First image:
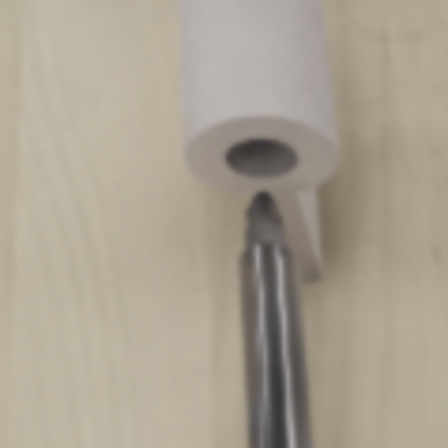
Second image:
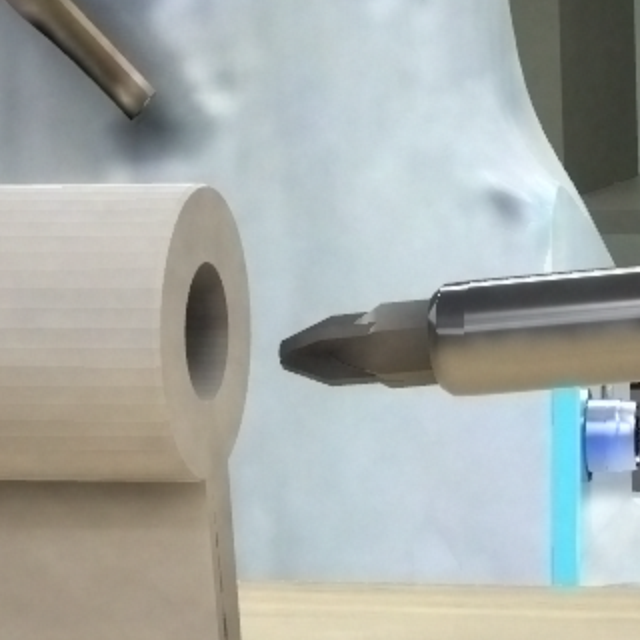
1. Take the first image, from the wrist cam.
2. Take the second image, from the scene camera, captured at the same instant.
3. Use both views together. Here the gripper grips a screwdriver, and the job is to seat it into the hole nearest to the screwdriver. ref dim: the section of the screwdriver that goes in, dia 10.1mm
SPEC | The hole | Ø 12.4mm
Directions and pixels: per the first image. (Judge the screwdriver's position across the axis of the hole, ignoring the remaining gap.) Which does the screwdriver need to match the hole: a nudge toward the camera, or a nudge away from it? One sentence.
It needs a nudge toward the camera.

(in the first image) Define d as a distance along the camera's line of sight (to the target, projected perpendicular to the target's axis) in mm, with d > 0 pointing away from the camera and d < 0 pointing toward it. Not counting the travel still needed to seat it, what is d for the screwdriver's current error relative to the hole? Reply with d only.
2

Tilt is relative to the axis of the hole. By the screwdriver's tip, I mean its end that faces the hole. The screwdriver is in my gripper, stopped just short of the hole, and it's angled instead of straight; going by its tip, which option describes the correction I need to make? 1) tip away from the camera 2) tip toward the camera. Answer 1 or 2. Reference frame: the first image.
2

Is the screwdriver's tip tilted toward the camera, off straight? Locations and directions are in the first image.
No.
